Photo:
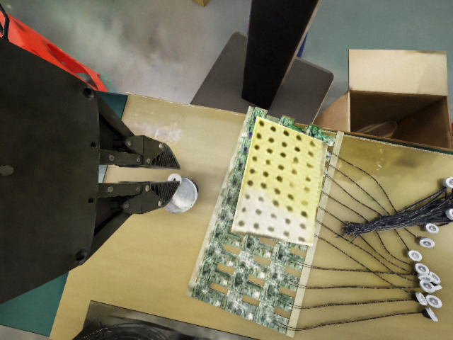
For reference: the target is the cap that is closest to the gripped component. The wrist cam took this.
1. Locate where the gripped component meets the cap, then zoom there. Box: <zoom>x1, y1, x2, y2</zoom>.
<zoom>100, 110, 220, 230</zoom>
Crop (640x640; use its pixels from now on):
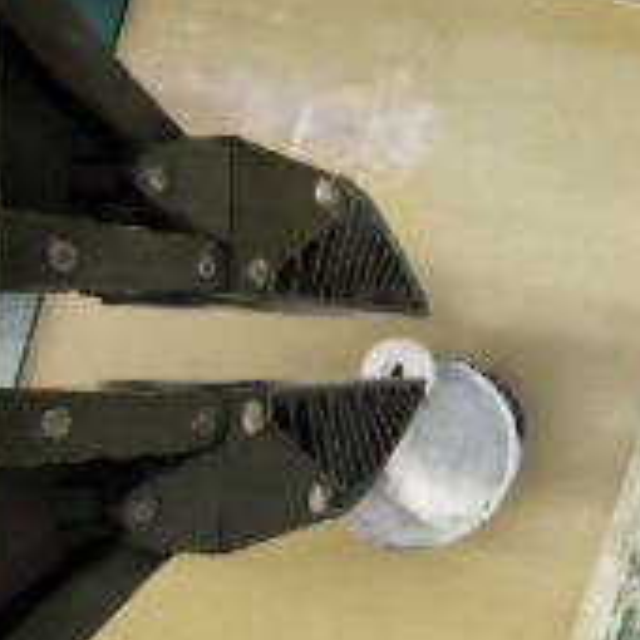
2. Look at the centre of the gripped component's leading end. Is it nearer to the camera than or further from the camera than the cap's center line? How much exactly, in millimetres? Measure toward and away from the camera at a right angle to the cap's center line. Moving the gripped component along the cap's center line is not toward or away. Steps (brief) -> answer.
Leading end at (402, 374), cap at (410, 450)
Gap along the axis ≈ 5.9 mm
Pushed straight on, it lands at (411, 376)
Its miss has a component of 11.2 px further from the camera
Scale that way ≈ 4.16 px/mm
Offset = 11.2 / 4.16 = 2.7 mm
So: 2.7 mm further
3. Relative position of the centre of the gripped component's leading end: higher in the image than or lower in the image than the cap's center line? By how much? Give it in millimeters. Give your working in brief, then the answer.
Leading end at (402, 374), cap at (410, 450)
Gap along the axis ≈ 5.9 mm
Pushed straight on, it lands at (411, 376)
Its miss has a component of 72.7 px toward the top of the picture
Scale that way ≈ 4.26 px/mm
Offset = 72.7 / 4.26 = 17.1 mm
So: 17.1 mm higher
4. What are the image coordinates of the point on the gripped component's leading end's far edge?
(371, 371)
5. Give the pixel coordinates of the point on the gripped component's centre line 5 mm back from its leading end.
(391, 372)
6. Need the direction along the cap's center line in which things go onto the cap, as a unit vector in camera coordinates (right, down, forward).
[0.03, 0.15, 0.99]
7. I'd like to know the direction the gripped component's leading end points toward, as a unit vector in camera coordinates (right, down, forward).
[0.19, 0.17, 0.97]
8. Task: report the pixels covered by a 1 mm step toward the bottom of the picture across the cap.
4.3
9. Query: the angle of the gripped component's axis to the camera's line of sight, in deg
29
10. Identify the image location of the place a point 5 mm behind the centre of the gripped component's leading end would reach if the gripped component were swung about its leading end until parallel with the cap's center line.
(395, 373)
